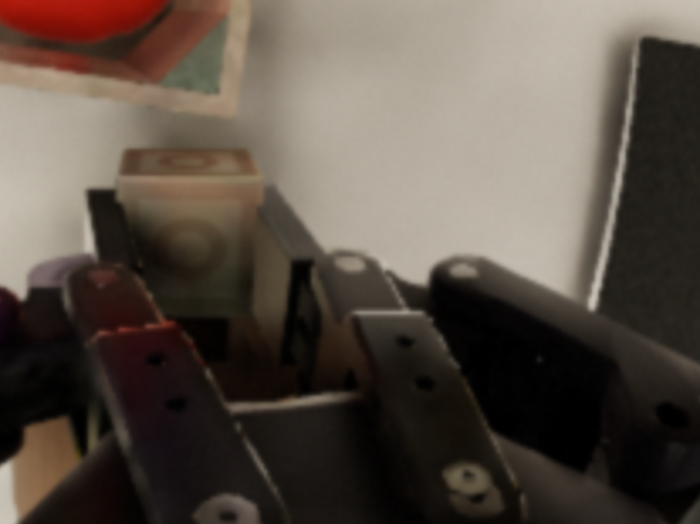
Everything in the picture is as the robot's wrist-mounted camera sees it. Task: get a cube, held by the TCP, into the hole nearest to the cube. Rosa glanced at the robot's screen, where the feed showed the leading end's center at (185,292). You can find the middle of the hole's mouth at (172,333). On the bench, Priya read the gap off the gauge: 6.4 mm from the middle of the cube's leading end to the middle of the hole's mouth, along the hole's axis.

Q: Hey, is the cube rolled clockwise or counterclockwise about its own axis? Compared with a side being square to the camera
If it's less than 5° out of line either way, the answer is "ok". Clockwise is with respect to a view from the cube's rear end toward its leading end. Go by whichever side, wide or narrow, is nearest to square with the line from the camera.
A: ok
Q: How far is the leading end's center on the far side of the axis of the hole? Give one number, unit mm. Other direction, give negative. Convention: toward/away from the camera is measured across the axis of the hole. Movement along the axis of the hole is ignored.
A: 8
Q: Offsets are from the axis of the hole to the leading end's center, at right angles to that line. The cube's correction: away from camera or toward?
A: Toward the camera.
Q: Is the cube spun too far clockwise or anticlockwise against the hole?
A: clockwise
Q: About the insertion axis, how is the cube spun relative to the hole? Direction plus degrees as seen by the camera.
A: CW 7°
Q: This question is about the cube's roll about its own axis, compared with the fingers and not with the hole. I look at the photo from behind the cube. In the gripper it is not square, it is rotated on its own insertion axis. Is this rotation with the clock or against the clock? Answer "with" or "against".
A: with
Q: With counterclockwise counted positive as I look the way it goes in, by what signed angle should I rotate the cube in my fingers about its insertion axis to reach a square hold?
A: 9°
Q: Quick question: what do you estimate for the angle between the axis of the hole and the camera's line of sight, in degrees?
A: 67
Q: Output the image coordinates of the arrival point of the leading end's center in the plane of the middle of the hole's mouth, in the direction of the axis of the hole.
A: (184,319)
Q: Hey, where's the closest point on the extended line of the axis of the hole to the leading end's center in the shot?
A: (173,305)
